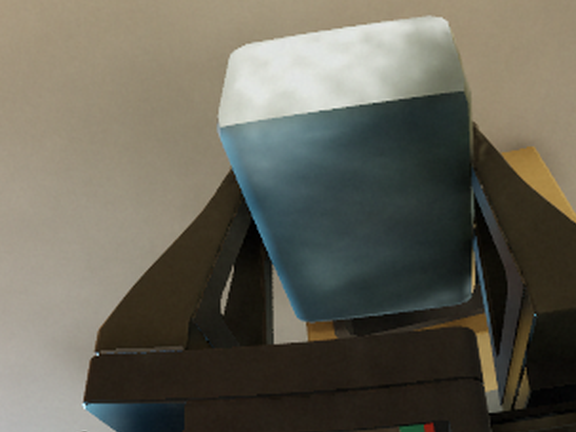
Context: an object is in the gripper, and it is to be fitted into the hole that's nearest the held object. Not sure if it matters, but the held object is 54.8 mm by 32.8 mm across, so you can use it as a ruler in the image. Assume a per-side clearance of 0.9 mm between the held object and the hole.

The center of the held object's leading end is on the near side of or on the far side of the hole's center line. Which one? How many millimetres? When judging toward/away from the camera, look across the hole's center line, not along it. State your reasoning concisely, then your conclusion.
Leading end at (382, 275), hole at (421, 282)
Gap along the axis ≈ 17.3 mm
Pushed straight in, it lands at (390, 309)
Its miss has a component of 21.0 px to the near side
Scale that way ≈ 2.22 px/mm
Offset = 21.0 / 2.22 = 9.5 mm
So: 9.5 mm to the near side
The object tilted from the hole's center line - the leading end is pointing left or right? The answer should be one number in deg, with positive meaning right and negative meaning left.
-1
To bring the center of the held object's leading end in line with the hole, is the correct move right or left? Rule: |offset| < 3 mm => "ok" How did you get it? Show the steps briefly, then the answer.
Leading end at (382, 275), hole at (421, 282)
Gap along the axis ≈ 17.3 mm
Pushed straight in, it lands at (390, 309)
Its miss has a component of 35.9 px left
Scale that way ≈ 2.95 px/mm
Offset = 35.9 / 2.95 = 12.2 mm
So: Right
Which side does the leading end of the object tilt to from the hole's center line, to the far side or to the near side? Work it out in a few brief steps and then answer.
If it were straight, the object would be seen about 43° from end-on
It's seen about 35° from end-on
Its tail end leans 43 - 35 = 8° to the near side, so its leading end points to the far side
So: Far side
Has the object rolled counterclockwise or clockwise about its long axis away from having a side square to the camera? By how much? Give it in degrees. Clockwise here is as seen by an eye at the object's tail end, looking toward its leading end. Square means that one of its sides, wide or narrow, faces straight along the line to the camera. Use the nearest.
6° clockwise
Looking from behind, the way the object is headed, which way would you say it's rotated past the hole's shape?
Clockwise.
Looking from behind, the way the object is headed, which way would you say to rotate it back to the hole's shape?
Counterclockwise.
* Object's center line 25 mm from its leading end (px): (371, 225)
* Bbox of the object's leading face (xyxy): [300, 227, 472, 326]
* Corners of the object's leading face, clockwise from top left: (301, 248), (457, 227), (472, 305), (300, 326)
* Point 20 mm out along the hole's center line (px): (414, 241)
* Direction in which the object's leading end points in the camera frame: [0.14, 0.66, 0.74]
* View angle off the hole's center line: 42°
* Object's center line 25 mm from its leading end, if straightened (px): (368, 217)
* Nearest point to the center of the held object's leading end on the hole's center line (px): (415, 247)
